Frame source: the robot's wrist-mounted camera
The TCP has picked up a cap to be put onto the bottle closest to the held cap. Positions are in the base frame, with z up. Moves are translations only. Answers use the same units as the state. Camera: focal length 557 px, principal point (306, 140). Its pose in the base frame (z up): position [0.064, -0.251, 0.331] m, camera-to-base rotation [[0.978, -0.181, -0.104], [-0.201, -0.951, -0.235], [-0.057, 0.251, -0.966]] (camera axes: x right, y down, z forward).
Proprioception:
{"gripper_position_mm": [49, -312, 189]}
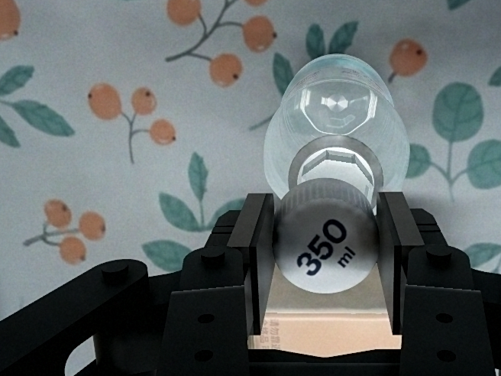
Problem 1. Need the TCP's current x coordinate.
49
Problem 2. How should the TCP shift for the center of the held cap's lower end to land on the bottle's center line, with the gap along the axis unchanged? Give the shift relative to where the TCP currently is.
[4, 3, 0]
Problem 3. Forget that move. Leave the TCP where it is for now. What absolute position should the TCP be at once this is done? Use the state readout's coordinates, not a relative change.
[49, -312, 189]
